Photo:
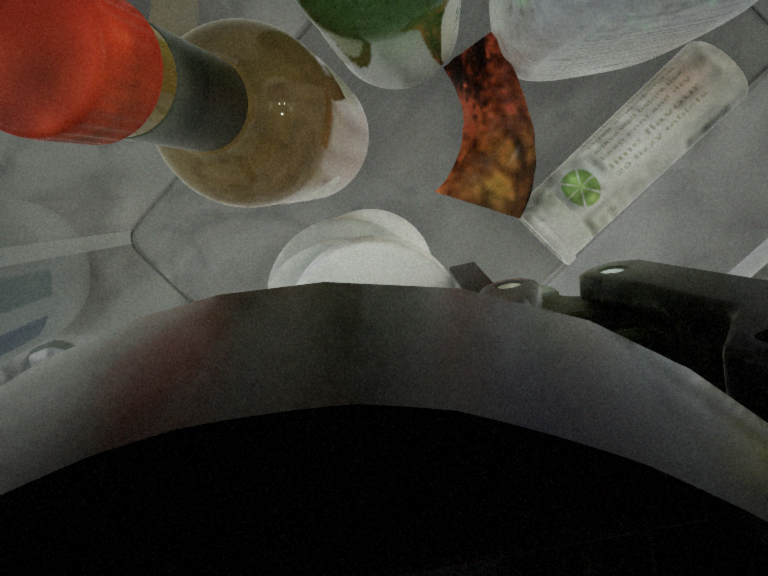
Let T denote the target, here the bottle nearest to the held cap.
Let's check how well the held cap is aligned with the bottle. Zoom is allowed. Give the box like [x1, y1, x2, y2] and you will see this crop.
[180, 110, 630, 560]
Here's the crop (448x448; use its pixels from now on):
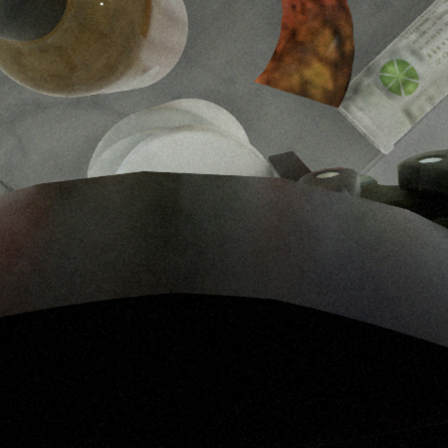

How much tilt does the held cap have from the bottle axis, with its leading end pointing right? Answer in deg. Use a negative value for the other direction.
-5.8

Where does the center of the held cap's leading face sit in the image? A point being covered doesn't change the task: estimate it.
x=194, y=209

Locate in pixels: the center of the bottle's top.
x=152, y=205

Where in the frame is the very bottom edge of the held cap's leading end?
x=195, y=291

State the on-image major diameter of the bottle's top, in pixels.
144 px

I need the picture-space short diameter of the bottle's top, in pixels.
138 px

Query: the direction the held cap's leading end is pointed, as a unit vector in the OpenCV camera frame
[0.00, -0.19, 0.98]
